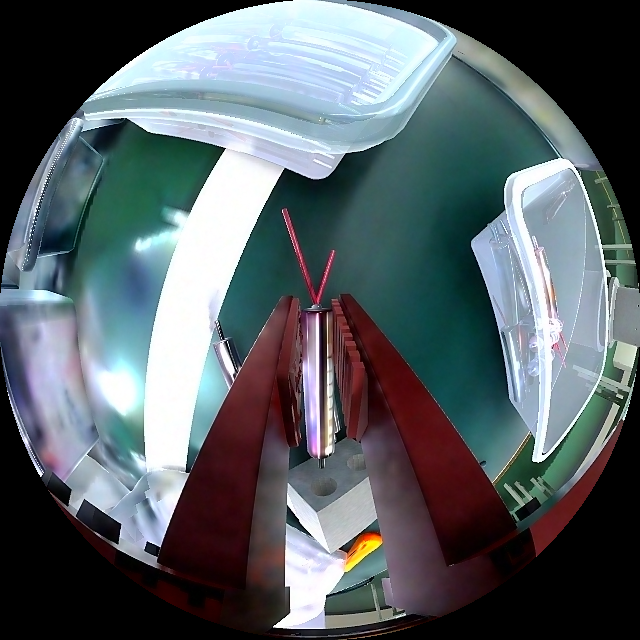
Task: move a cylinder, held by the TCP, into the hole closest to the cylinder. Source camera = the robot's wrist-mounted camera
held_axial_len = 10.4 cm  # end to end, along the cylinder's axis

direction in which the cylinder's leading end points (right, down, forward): [0.03, 0.99, 0.14]

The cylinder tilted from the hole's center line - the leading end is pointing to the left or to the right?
left

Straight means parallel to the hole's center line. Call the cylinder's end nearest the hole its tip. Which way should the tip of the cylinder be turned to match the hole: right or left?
Right
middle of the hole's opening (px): (323, 486)

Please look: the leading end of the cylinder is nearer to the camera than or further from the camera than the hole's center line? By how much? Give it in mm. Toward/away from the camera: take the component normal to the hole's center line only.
further, 2.4 mm
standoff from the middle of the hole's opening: 12.1 mm
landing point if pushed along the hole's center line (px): (324, 482)
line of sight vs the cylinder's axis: 44°
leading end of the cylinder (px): (321, 467)
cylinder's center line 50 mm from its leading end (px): (317, 366)
